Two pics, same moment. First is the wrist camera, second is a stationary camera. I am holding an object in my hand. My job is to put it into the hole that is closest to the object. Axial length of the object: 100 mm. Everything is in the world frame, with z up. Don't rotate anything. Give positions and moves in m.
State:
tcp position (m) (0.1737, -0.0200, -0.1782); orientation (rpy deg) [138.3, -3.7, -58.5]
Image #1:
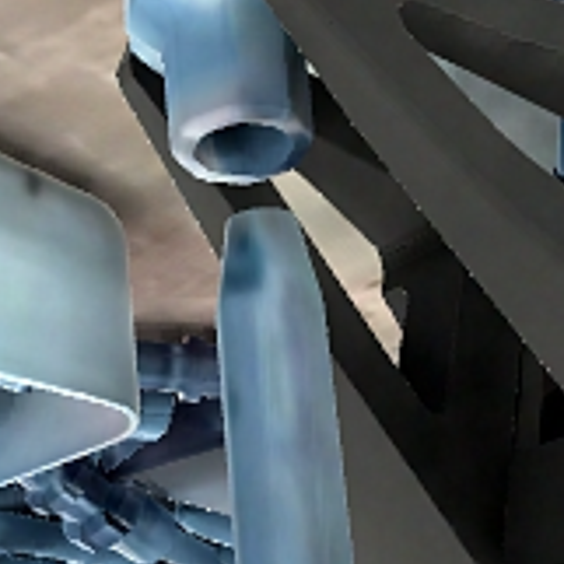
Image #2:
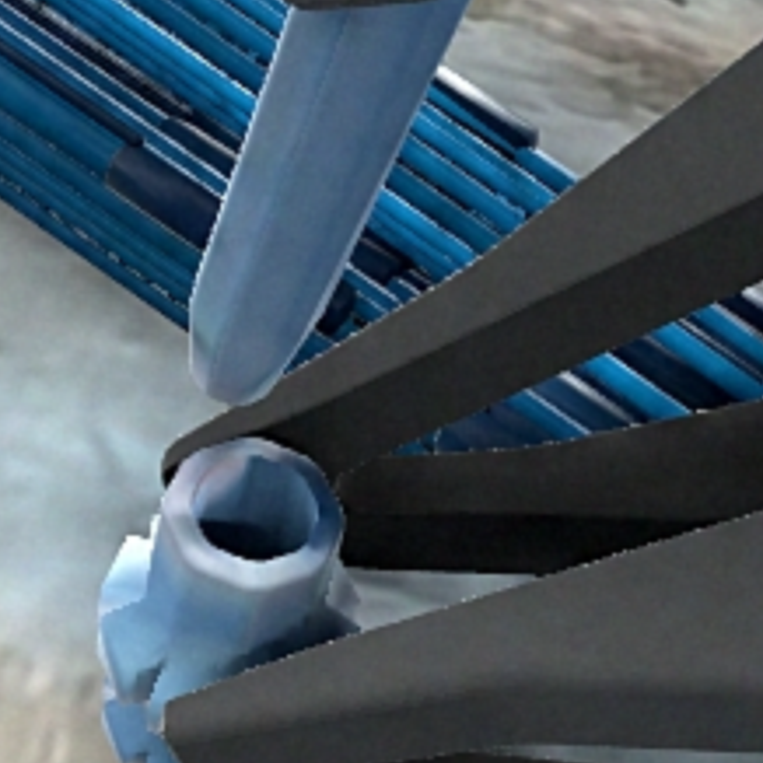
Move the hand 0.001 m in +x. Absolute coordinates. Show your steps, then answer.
Now at (0.1737, -0.0200, -0.1782)
Move by (0.0010, 0.0000, 0.0000)
x: 0.1737 + 0.0010 = 0.1747
y: -0.0200 + 0.0000 = -0.0200
z: -0.1782 + 0.0000 = -0.1782
So: (0.1747, -0.0200, -0.1782)
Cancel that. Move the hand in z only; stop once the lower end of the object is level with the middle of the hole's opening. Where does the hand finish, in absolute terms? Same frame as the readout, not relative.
(0.1737, -0.0200, -0.1899)
